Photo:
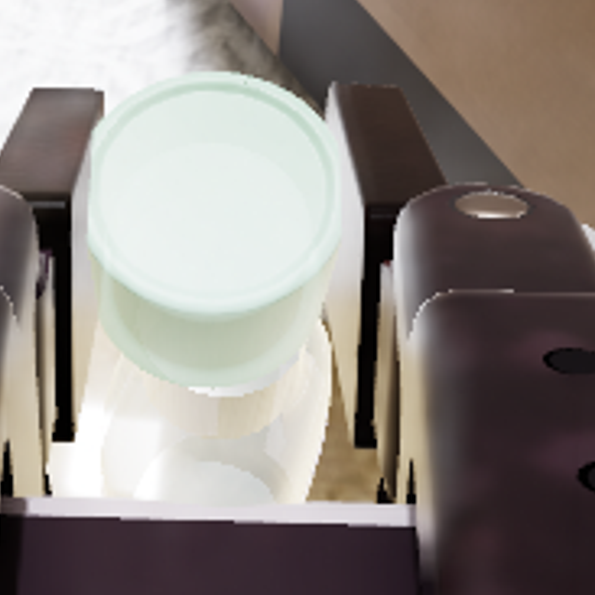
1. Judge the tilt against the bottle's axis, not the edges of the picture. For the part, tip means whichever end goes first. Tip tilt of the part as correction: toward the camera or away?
As correction, the tip should be tilted 3.5° toward the camera.

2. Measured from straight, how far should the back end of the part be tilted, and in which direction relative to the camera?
3.5°, away from the camera

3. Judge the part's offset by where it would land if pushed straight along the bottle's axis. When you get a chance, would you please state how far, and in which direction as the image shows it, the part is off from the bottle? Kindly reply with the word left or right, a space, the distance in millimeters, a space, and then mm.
left 2.0 mm

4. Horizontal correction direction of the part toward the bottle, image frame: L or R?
R

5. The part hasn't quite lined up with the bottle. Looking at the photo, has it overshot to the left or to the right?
It has overshot to the left.
